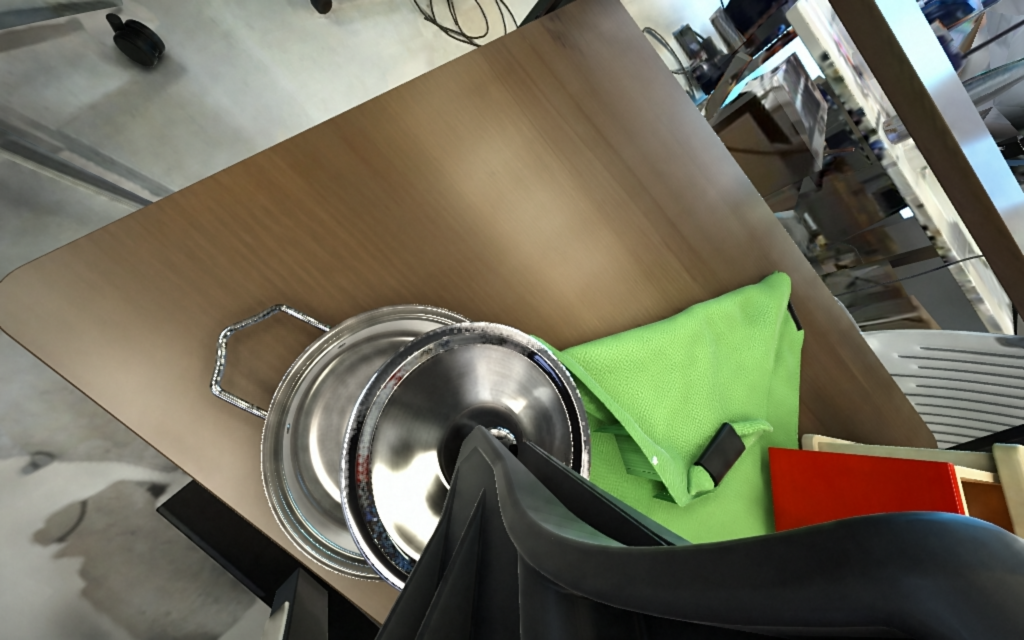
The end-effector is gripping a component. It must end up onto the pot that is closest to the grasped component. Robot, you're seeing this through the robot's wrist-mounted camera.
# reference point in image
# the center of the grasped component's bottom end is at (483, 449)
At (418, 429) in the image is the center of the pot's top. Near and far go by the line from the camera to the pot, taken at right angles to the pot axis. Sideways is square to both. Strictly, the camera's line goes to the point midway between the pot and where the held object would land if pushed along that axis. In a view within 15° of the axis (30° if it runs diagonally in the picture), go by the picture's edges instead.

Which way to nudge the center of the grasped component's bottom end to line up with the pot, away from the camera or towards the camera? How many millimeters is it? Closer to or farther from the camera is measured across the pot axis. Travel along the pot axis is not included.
23.7 mm towards
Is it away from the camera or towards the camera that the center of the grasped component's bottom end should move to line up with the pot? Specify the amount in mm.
23.7 mm towards
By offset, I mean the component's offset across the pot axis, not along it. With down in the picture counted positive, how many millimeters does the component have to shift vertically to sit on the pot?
-1.1 mm
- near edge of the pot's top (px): (274, 392)
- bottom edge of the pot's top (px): (370, 582)
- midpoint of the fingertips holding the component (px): (495, 440)
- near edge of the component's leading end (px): (349, 415)
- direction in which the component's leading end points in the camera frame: [-0.44, 0.21, 0.87]
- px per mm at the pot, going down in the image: 2.8
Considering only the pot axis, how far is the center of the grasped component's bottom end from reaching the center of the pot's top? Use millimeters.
Unclear when looking along the axis: about 0 to 12 mm. A side view would settle it.
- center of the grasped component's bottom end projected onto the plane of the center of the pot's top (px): (473, 446)
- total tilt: 0.4°
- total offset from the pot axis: 23.7 mm
